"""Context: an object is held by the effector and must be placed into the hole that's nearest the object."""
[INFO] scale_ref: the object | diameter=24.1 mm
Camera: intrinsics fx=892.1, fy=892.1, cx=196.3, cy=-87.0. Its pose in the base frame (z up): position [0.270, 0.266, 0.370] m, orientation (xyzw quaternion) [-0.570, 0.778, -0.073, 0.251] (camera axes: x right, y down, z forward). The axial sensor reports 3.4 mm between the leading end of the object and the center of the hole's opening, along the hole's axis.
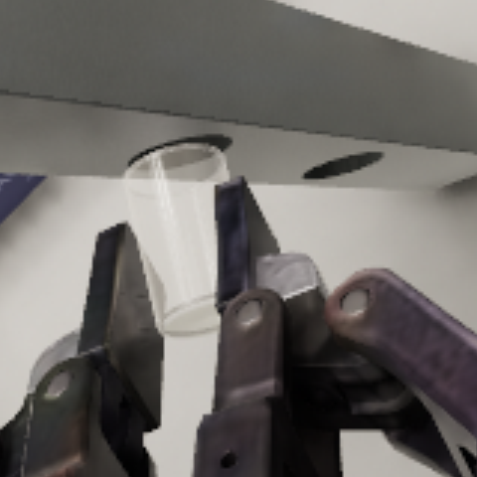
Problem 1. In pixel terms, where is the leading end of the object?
x=174, y=170

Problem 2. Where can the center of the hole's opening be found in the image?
x=180, y=153

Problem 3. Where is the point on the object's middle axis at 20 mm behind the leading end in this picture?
x=193, y=253

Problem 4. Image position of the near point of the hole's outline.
x=177, y=139

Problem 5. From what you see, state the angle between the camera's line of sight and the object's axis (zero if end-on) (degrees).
64

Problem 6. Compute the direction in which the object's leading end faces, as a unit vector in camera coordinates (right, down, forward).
[-0.23, -0.72, 0.66]

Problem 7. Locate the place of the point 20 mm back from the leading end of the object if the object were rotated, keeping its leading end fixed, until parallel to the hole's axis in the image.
x=193, y=258

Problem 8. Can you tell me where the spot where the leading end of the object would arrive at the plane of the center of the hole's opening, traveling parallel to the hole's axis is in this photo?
x=171, y=155

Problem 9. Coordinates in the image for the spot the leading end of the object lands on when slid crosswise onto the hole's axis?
x=183, y=168

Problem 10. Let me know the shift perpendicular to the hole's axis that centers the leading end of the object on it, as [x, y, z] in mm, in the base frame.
[0.0, -2.1, -0.5]

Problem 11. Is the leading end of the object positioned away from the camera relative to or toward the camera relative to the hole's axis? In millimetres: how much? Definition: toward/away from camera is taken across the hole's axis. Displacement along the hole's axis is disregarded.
Unclear from this view: probably between 8.0 mm toward and 4.0 mm away. I'd look again from closer, or from another side.

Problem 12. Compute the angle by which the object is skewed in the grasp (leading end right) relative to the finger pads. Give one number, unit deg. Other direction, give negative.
0

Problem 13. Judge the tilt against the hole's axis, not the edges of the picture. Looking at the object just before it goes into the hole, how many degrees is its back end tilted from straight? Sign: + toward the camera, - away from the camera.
+13°

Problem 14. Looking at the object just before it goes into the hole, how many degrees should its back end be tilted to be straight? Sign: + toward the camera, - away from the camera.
-13°

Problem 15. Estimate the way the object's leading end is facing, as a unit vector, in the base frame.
[0.97, 0.08, -0.21]
